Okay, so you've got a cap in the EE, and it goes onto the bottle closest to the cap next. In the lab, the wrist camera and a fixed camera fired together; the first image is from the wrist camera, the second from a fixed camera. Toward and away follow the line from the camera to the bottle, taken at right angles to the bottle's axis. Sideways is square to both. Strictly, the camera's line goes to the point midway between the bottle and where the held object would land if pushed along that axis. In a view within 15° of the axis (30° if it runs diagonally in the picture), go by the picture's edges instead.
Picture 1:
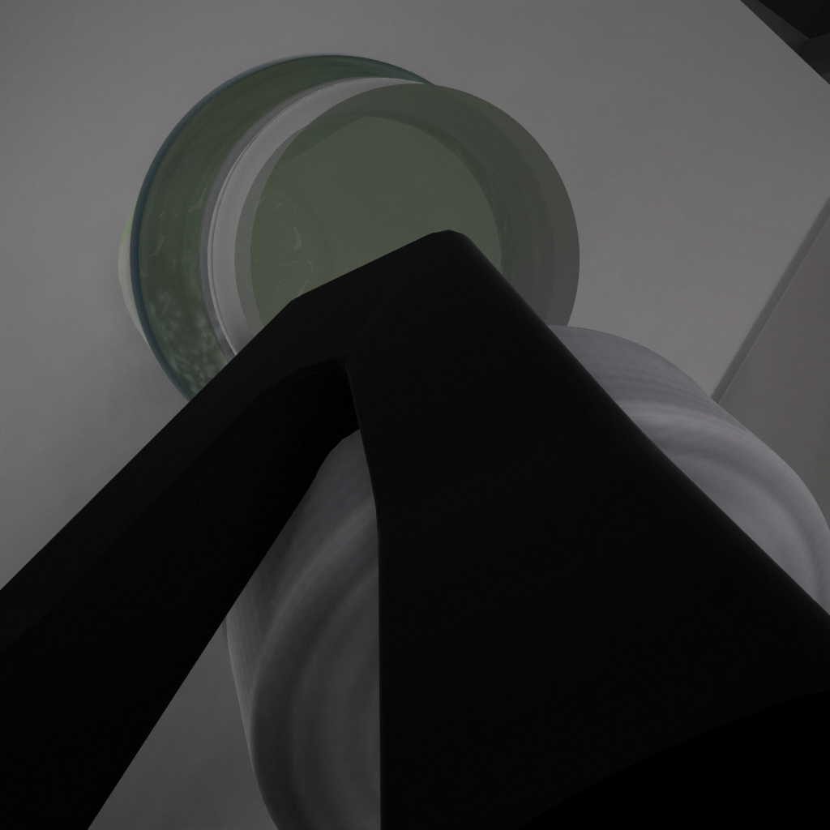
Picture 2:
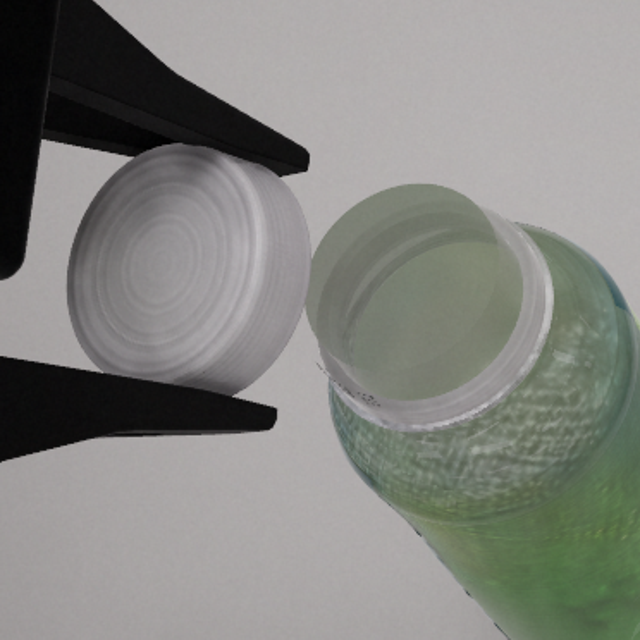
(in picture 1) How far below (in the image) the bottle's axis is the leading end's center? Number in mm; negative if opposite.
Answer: 23.1
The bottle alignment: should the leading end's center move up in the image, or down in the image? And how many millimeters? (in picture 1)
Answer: Up, 23.1 mm
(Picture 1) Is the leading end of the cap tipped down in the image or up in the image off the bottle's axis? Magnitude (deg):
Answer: Up, 17°
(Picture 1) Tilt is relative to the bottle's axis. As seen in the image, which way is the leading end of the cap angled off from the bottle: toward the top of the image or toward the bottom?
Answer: top
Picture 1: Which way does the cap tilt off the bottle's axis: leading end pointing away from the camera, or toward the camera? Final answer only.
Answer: Toward
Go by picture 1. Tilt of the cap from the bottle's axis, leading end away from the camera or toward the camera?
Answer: Toward
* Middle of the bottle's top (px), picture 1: (423, 263)
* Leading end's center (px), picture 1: (497, 579)
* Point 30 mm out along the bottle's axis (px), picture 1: (553, 258)
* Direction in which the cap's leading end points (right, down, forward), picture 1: [-0.27, -0.44, 0.86]
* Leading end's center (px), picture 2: (211, 281)
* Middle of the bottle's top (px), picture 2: (400, 276)
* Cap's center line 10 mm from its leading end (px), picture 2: (171, 267)
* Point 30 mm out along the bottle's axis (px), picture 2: (330, 193)
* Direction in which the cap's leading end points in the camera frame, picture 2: [0.56, 0.23, 0.80]
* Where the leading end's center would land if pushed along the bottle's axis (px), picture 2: (282, 357)
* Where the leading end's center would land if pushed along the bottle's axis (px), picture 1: (391, 494)
